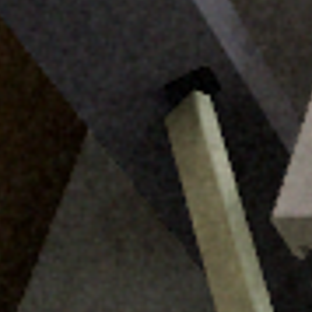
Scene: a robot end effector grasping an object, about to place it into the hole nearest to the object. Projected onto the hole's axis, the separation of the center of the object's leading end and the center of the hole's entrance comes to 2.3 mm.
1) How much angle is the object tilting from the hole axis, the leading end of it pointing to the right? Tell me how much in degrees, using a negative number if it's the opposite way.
-1
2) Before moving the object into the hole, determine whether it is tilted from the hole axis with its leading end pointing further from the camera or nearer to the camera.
nearer
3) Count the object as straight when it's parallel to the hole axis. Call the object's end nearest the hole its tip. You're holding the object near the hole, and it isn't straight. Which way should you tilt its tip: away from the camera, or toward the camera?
away
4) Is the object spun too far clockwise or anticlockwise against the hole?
anticlockwise
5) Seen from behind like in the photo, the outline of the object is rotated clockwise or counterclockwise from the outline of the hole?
counterclockwise
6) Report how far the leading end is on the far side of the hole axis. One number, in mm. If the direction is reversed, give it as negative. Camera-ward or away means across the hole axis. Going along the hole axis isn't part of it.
0.9
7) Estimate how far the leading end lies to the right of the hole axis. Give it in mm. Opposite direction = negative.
-0.6
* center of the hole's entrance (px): (186, 91)
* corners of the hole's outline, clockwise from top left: (149, 93), (206, 63), (224, 90), (167, 119)
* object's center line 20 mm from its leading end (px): (214, 204)
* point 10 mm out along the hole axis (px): (197, 134)
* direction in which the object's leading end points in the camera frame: [-0.23, -0.87, 0.44]
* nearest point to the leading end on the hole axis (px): (189, 101)
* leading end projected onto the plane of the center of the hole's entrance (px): (184, 97)
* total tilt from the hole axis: 6°
